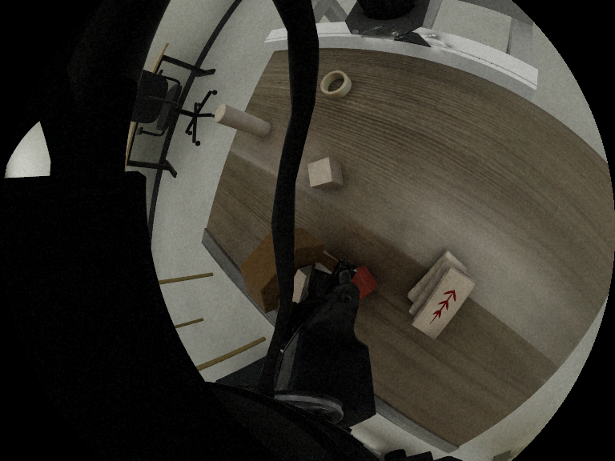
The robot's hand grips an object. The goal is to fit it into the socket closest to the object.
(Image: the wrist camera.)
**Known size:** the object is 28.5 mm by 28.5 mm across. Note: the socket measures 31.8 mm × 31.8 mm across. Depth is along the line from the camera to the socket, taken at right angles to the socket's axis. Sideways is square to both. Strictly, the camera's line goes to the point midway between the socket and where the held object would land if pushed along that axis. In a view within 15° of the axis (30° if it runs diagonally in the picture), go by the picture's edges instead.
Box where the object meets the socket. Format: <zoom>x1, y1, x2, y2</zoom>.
<zoom>260, 220, 360, 320</zoom>
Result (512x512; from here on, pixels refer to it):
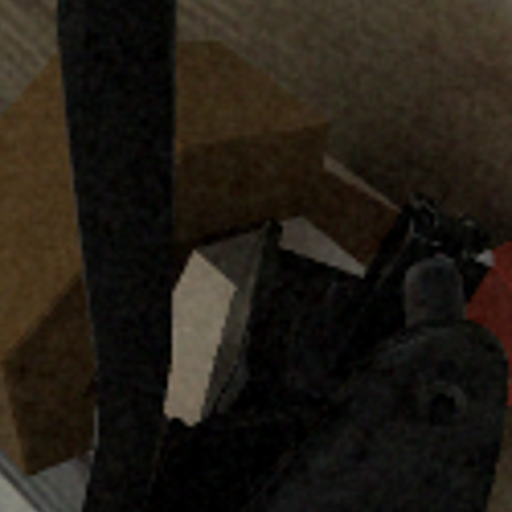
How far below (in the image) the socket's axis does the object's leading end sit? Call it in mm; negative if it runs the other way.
-5
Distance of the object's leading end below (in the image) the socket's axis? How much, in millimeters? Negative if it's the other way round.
-5
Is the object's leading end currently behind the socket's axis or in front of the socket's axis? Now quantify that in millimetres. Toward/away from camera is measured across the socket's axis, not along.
Behind, 2 mm
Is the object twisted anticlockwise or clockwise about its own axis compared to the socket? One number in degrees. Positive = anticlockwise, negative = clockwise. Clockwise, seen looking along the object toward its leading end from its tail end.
3
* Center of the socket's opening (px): [179, 306]
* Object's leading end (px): [217, 296]
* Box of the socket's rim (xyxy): [81, 216, 274, 399]
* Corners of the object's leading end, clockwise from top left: [193, 248], [301, 214], [237, 335], [130, 380]
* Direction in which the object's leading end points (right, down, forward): [-0.69, -0.53, 0.49]
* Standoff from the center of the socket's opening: 3 mm
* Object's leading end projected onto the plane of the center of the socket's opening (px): [205, 285]
